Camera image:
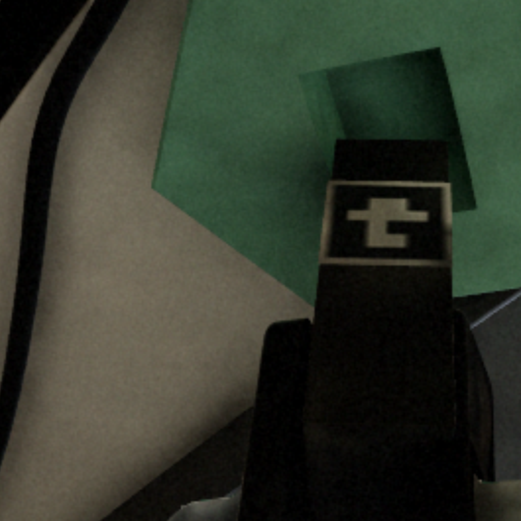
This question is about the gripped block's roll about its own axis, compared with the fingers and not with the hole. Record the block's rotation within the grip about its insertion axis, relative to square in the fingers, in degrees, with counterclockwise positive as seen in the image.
-14°

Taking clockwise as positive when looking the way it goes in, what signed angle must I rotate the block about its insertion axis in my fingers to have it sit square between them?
-14°

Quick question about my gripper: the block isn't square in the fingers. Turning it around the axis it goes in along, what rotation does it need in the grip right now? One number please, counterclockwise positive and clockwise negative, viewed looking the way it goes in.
14°

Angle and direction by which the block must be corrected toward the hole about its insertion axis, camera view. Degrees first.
14° counterclockwise

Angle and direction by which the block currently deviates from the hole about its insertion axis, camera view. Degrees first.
14° clockwise

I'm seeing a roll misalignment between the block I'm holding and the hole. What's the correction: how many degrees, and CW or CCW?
14° CCW

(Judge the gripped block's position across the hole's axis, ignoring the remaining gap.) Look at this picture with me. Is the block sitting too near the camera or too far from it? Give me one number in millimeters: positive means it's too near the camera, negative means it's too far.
-8 mm

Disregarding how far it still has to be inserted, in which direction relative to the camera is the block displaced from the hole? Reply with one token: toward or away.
away

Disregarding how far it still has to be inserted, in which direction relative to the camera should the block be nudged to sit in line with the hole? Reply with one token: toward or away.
toward
